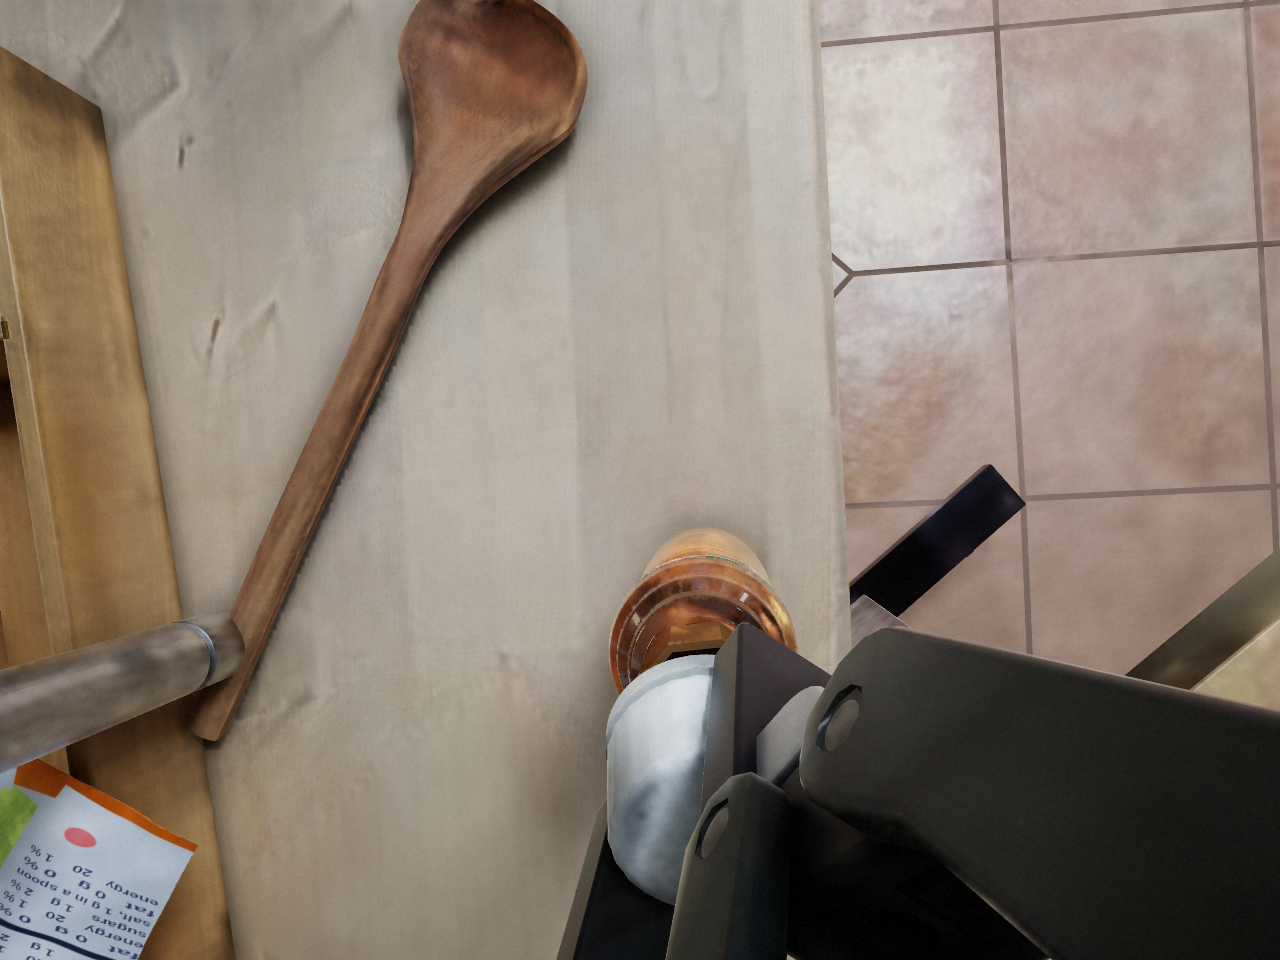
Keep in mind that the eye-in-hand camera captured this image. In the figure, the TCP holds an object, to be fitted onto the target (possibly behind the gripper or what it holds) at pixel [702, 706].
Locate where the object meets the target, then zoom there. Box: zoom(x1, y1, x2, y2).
zoom(520, 600, 850, 930)
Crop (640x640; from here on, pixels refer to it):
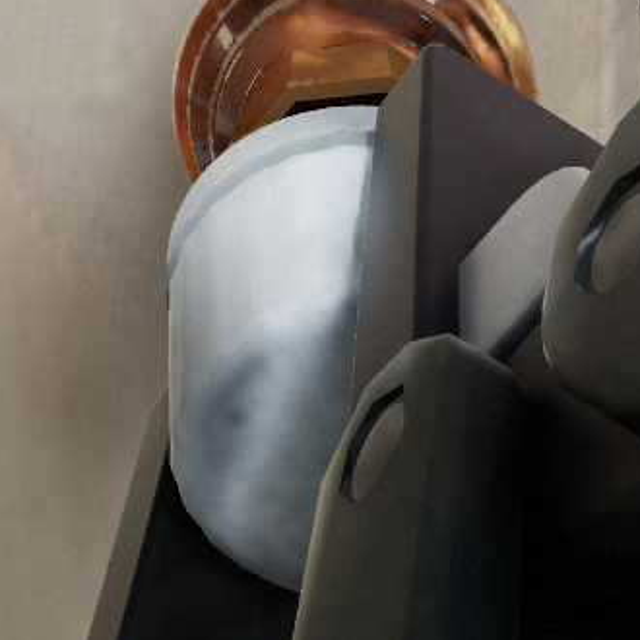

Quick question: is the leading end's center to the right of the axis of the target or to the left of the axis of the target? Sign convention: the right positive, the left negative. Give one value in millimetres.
0

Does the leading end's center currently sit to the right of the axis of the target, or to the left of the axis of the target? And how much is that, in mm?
0 mm

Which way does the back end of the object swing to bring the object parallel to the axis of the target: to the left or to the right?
left

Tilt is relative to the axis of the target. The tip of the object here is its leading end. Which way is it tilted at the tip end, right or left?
left

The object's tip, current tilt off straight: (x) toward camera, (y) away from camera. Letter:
x

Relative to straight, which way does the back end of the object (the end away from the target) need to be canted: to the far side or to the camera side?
Camera side

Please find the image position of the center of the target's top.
(353, 206)

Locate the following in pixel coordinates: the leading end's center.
(352, 260)

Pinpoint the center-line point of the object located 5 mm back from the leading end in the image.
(358, 305)

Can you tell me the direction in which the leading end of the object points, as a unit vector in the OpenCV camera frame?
[0.00, -0.36, 0.93]

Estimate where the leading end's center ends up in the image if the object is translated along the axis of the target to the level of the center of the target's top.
(351, 205)

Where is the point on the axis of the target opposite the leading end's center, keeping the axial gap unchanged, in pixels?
(354, 261)

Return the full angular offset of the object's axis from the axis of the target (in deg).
21
